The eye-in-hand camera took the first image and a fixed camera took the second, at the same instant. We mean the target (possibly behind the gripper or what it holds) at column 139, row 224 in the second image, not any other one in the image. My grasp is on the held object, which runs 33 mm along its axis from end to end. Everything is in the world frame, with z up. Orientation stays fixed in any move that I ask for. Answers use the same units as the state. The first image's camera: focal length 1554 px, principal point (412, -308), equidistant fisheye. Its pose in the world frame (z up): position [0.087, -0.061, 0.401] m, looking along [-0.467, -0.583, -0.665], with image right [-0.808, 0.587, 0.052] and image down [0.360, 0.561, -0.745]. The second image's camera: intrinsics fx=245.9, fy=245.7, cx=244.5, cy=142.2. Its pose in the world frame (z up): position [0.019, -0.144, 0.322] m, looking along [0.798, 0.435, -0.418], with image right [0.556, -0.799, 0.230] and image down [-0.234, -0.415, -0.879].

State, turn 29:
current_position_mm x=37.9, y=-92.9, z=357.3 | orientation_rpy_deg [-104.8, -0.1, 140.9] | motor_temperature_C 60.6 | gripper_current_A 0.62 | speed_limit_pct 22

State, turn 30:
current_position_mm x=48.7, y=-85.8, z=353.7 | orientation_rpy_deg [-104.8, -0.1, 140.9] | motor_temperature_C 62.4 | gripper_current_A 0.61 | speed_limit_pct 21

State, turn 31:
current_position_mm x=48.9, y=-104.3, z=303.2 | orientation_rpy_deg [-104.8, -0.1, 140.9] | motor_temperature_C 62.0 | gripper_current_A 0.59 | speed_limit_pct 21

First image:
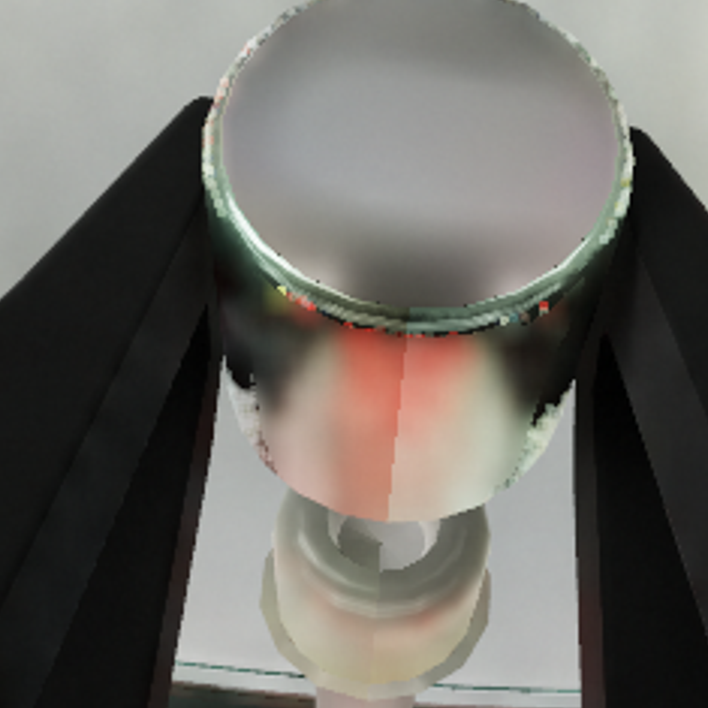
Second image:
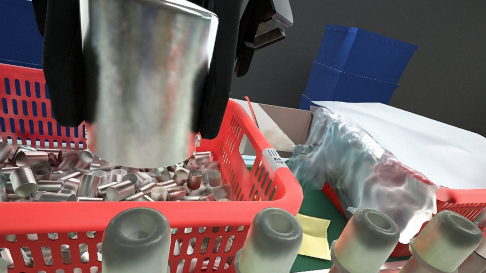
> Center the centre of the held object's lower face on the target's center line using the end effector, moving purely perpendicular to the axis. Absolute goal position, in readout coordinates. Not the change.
x=50.1, y=-102.4, z=303.2

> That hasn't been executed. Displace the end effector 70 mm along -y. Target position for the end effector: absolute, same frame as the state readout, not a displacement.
x=48.9, y=-174.3, z=303.2

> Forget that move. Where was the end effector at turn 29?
x=37.9, y=-92.9, z=357.3
